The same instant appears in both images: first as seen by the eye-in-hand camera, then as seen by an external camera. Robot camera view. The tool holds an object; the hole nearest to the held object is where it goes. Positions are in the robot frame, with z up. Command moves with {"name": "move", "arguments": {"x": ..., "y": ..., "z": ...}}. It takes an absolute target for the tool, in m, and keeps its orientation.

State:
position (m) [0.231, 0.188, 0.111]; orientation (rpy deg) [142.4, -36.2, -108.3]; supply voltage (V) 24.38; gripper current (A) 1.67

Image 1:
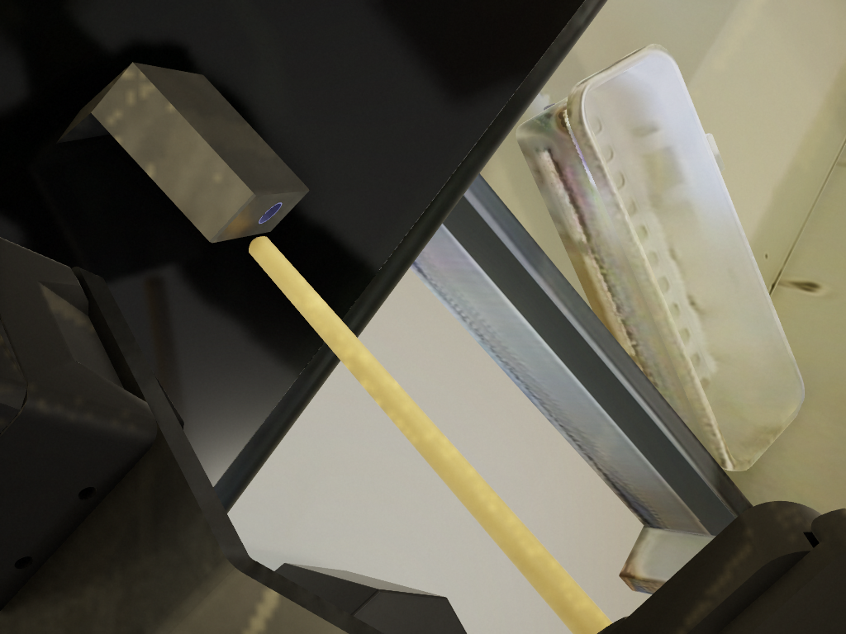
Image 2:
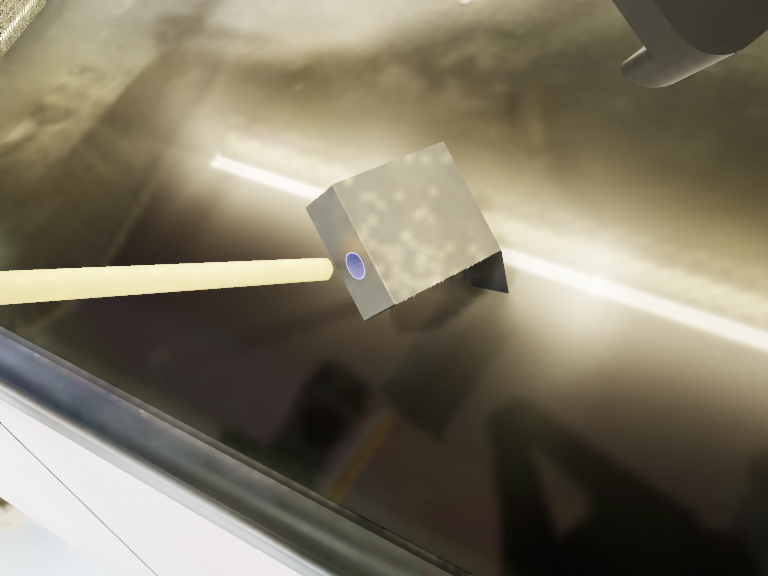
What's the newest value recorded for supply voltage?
24.38 V

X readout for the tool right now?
0.231
